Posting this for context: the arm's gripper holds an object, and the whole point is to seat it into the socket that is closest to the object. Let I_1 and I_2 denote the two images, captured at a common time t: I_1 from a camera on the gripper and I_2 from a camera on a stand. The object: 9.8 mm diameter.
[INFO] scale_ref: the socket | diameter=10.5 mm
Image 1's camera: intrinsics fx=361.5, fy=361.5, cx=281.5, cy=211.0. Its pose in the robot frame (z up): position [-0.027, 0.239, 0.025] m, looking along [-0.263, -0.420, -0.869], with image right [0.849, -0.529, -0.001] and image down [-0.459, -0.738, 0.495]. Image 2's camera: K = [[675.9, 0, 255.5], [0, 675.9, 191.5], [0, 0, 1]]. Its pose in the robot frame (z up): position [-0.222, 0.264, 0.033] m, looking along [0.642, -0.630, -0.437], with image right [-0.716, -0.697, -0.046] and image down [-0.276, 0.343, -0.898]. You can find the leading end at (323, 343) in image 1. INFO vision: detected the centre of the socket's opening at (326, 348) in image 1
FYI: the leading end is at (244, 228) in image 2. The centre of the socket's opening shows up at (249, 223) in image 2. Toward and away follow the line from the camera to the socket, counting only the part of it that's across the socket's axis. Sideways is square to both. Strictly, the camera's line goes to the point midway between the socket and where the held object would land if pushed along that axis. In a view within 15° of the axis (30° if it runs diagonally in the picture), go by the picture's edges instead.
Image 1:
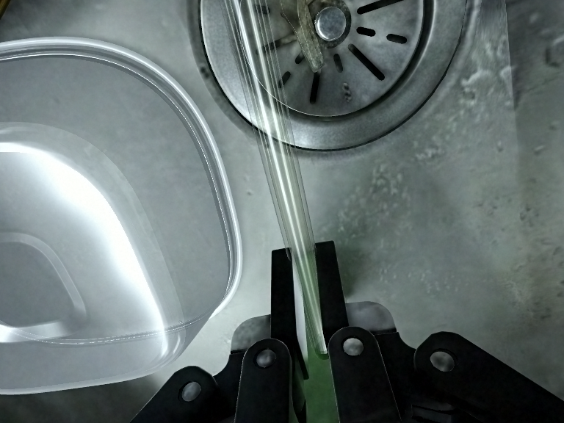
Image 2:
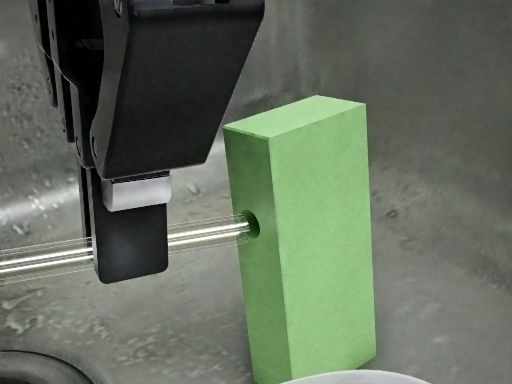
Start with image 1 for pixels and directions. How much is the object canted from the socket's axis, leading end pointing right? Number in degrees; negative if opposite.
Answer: -11
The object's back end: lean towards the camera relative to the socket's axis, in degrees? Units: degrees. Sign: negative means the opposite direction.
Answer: 11
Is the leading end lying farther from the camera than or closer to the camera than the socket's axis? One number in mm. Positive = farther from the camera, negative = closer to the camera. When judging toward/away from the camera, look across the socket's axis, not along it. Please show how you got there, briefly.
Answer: Image 1: leading end at (323, 343), socket at (326, 348)
Image 2: leading end at (244, 228), socket at (249, 223)
Let g be the gap along the axis, d the offset away from image 1's camera, and s the offset to the right in image 1
s ≈ -0.1 mm
In image 1 it looks 2.3 mm out along the axis: 0.68 g + 0.74 d = 2.3
In image 2 it looks 0.6 mm across the axis (down is positive): 0.97 d - 0.25 s = 0.6
Solving: g = 2.7 mm, d = 0.6 mm
=> 0.6
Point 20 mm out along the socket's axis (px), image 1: (306, 317)
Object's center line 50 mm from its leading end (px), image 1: (302, 256)
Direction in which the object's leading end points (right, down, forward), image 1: [0.20, 0.79, 0.58]
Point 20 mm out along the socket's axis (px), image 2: (202, 245)
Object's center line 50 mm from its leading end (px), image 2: (95, 252)
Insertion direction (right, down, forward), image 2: [0.77, -0.31, 0.56]
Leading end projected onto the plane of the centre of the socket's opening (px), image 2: (250, 225)
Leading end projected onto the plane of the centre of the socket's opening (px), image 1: (325, 347)
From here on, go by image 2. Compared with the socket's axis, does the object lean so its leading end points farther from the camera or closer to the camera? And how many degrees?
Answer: Closer, 8°
